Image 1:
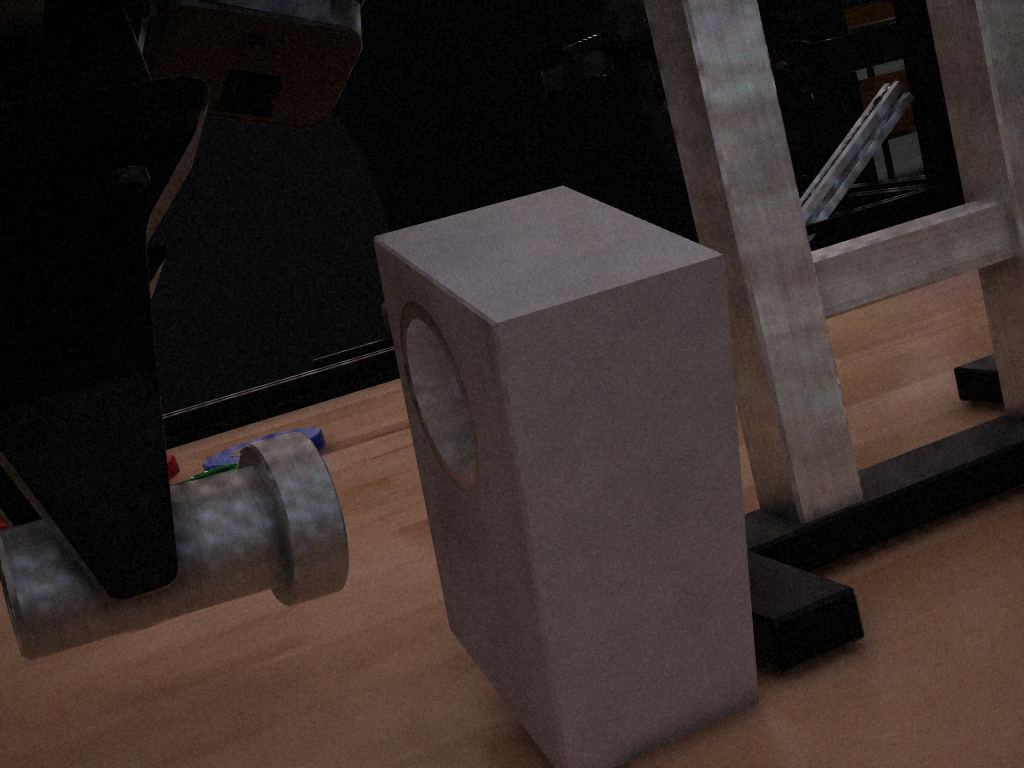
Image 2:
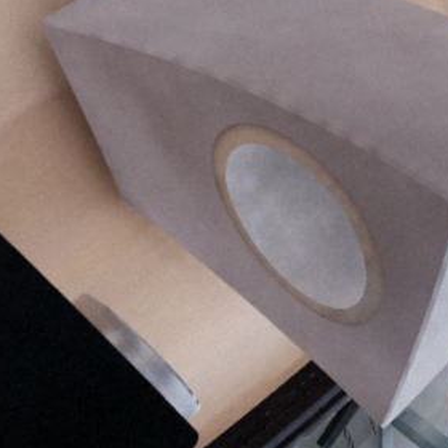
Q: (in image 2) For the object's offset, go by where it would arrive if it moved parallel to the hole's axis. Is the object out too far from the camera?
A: Yes
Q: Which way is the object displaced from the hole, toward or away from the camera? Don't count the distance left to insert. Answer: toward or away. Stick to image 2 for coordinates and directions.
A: away
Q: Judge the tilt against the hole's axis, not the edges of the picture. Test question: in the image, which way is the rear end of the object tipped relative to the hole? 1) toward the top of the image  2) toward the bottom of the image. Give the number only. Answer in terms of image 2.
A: 2
